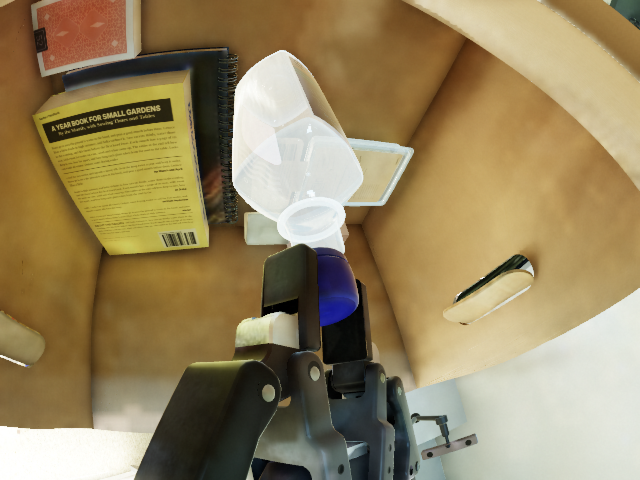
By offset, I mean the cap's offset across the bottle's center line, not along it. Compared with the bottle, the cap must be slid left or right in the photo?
Right
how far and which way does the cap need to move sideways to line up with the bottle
4.4 mm right
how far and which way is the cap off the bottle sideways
4.4 mm left
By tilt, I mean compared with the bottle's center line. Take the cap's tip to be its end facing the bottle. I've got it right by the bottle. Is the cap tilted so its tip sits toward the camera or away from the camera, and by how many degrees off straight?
Tip away from the camera, 7°
